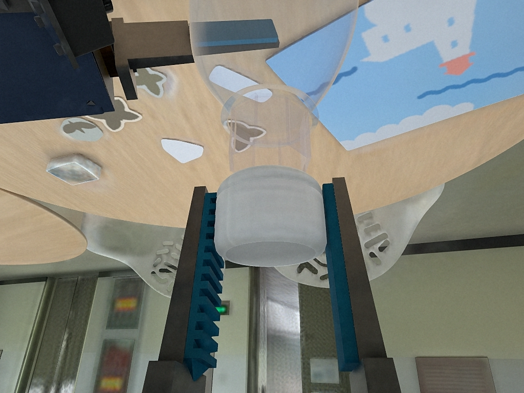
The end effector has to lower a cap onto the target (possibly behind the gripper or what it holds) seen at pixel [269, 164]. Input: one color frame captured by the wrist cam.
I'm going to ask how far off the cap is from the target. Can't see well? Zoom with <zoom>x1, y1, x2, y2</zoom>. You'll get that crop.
<zoom>180, 100, 360, 280</zoom>
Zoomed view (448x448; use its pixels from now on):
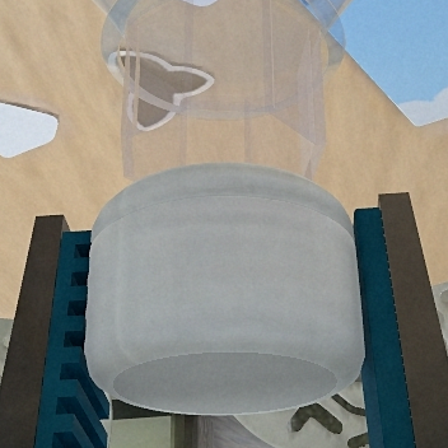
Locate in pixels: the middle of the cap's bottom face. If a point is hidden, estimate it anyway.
(221, 220)
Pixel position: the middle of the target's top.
(221, 160)
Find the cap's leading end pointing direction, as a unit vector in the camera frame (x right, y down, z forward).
[-0.01, -0.90, 0.43]
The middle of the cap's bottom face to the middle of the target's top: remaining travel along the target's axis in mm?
8 mm
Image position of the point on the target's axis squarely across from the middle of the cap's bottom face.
(221, 213)
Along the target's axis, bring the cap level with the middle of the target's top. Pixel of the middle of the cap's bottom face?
(221, 167)
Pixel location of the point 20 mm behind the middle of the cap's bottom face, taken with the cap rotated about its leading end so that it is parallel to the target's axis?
(221, 372)
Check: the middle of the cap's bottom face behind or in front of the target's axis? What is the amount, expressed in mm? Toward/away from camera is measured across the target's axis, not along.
behind, 2 mm
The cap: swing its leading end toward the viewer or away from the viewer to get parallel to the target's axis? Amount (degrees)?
toward, 0.7 degrees
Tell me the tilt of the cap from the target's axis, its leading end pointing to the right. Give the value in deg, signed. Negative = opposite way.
-1.1
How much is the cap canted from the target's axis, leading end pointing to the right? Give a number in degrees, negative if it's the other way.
-1.1
